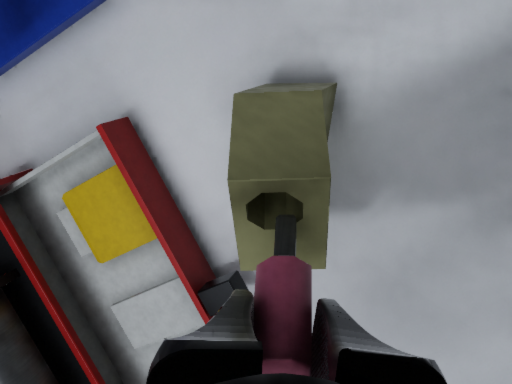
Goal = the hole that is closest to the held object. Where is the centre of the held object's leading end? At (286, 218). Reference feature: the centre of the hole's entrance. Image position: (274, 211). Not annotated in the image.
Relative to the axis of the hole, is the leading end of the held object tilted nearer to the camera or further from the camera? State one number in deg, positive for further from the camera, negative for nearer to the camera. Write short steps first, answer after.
Leading end at (286, 218)
50 mm back along its center line: (281, 333)
If it were straight, that would be at (289, 332)
The difference has a component of 1.2 px further from the camera
At about 1.43 px/mm, that's 1.2 / 1.43 = 0.8 mm
Its back end leans asin(0.8 / 50) = 1° that way, so its leading end points nearer to the camera
Answer: -1

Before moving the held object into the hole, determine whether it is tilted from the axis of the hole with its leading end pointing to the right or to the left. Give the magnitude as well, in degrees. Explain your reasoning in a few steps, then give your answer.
Leading end at (286, 218)
50 mm back along its center line: (281, 333)
If it were straight, that would be at (289, 332)
The difference has a component of 8.0 px to the left
At about 2.96 px/mm, that's 8.0 / 2.96 = 2.7 mm
Its back end leans asin(2.7 / 50) = 3° that way, so its leading end points to the right
Answer: Right, 3 deg

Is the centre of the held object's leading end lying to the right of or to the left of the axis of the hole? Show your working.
Leading end at (286, 218), hole at (274, 211)
Gap along the axis ≈ 0.2 mm
Pushed straight in, it lands at (286, 218)
Its miss has a component of 11.7 px to the right
Scale that way ≈ 2.51 px/mm
Offset = 11.7 / 2.51 = 4.7 mm
Answer: Right

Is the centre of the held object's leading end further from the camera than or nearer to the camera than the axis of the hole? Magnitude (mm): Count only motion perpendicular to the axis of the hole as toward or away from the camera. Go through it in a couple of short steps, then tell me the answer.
Leading end at (286, 218), hole at (274, 211)
Gap along the axis ≈ 0.2 mm
Pushed straight in, it lands at (286, 218)
Its miss has a component of 7.1 px further from the camera
Scale that way ≈ 1.62 px/mm
Offset = 7.1 / 1.62 = 4.4 mm
Answer: Further, 4.4 mm

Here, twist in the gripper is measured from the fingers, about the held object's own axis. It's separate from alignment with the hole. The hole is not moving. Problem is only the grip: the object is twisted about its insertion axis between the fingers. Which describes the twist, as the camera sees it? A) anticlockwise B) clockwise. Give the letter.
A

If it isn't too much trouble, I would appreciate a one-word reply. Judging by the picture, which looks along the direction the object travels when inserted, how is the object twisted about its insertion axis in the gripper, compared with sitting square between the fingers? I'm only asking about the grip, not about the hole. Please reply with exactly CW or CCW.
CCW

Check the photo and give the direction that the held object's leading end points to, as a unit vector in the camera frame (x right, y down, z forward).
[0.07, -0.75, 0.66]
